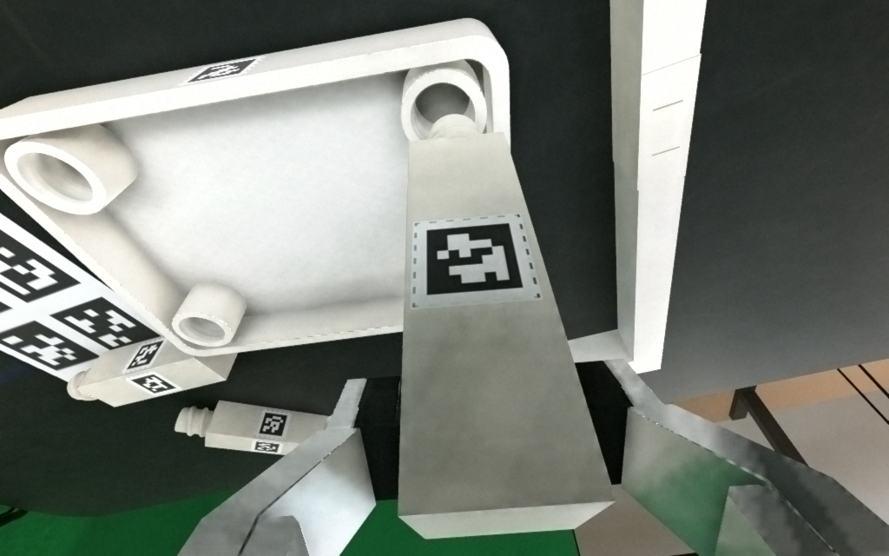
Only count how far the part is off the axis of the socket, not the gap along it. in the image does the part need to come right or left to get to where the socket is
left
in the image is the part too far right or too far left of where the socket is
too far right
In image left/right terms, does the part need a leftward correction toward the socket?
Yes
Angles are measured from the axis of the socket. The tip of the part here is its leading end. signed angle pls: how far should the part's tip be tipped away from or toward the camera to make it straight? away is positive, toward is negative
+6°
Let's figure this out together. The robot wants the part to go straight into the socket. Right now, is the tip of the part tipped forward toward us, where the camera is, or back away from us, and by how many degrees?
Forward toward us, 6 degrees.
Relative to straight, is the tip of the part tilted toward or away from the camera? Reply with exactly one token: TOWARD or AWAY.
TOWARD
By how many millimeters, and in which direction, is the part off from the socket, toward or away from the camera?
7.5 mm away from the camera
